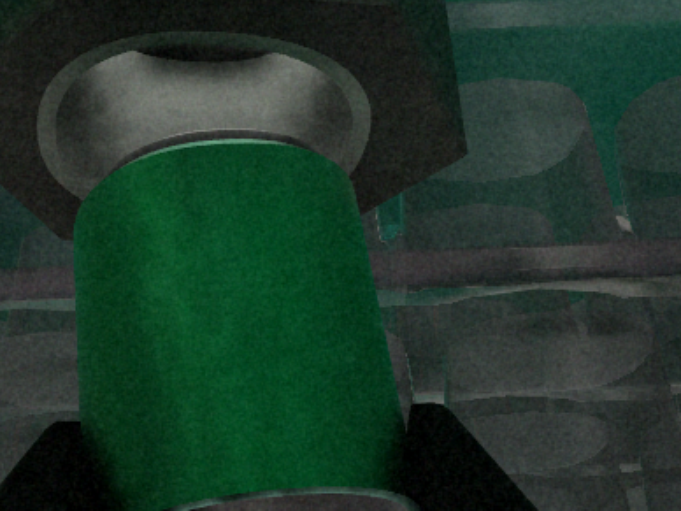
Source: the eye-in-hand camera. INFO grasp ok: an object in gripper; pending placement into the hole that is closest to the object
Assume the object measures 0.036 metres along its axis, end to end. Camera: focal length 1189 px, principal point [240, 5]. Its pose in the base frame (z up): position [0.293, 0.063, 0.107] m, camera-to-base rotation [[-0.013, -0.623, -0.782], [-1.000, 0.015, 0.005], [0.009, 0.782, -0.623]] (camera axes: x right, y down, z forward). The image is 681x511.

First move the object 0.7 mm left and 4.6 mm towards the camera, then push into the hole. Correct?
Not yet. Tilt the object's tail end 6 degrees left, pivoting on its leading end. Then make that move, and guide it straight in.
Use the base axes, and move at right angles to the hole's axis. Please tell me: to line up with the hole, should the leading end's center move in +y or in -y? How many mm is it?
0.5 mm +y
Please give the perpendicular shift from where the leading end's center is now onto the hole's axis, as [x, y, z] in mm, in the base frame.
[4.6, 0.5, 0.0]
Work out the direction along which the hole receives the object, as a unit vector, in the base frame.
[0.00, 0.00, -1.00]
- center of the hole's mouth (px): [203, 139]
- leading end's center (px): [209, 191]
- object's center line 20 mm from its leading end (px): [232, 377]
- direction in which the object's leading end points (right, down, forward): [-0.12, -0.76, 0.64]
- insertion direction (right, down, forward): [-0.01, -0.78, 0.62]
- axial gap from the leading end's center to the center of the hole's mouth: 3.4 mm
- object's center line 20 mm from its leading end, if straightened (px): [208, 381]
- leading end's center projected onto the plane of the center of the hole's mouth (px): [210, 162]
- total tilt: 7 degrees
